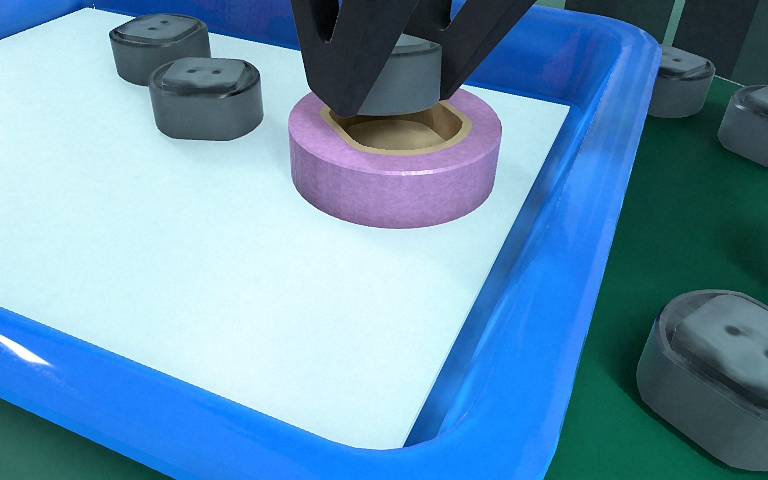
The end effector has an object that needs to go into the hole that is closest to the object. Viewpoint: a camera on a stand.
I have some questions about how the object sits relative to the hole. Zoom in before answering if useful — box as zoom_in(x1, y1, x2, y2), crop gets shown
zoom_in(200, 0, 540, 340)
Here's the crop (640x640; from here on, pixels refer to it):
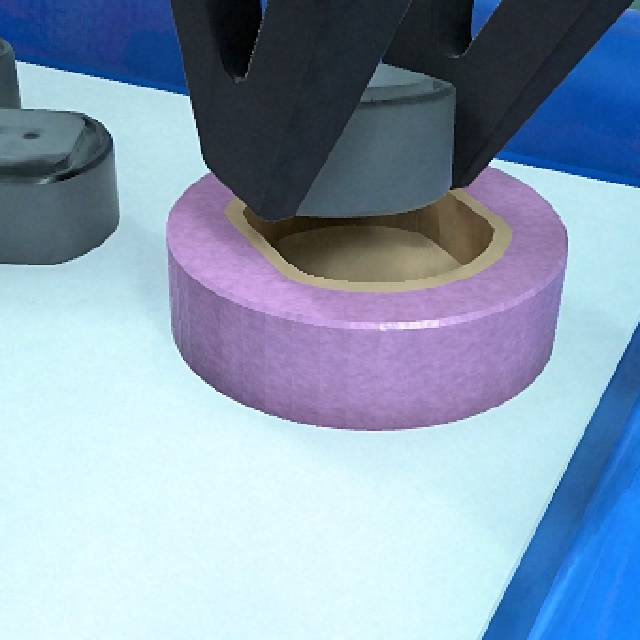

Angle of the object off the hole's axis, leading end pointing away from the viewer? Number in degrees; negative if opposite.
-11

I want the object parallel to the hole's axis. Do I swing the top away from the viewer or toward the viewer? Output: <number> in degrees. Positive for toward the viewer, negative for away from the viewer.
11
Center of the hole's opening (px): (367, 220)

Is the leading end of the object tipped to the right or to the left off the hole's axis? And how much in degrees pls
1 degree right
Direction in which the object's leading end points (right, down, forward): [-0.01, 0.90, 0.43]
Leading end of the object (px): (333, 191)

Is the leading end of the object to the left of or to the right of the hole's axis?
Left

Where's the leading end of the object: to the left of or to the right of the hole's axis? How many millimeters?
4.3 mm left
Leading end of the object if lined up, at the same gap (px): (369, 192)
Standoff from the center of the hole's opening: 3.8 mm
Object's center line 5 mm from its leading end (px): (334, 149)
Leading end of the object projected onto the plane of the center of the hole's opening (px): (332, 220)
